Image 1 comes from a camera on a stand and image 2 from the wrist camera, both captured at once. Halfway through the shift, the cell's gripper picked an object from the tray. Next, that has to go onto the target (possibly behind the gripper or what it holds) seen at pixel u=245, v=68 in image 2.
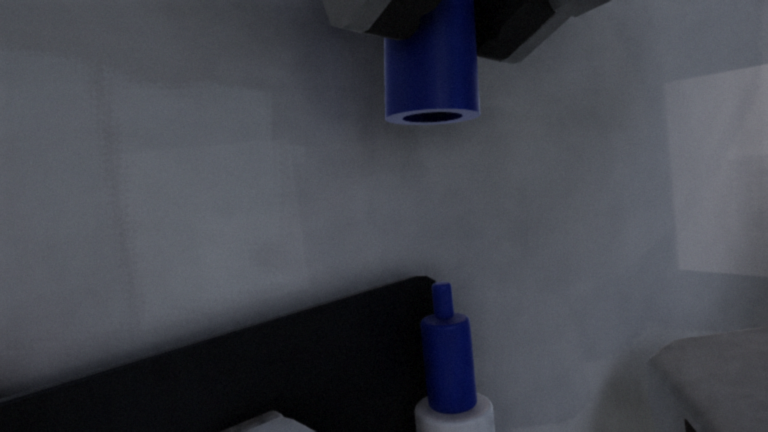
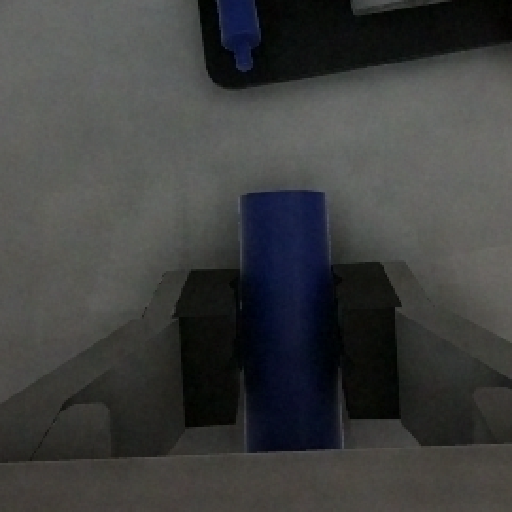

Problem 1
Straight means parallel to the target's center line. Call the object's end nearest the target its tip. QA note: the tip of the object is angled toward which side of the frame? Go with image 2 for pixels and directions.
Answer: Right

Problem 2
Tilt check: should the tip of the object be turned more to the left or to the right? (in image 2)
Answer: left

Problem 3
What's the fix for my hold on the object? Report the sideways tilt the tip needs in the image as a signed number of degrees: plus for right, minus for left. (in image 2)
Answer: -7°

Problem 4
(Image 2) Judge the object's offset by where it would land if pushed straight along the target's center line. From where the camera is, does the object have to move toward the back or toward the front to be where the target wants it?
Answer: back

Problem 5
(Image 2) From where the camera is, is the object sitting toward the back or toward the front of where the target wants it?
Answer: front

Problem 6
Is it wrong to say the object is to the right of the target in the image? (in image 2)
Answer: No

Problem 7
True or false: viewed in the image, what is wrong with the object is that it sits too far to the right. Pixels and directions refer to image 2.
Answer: True
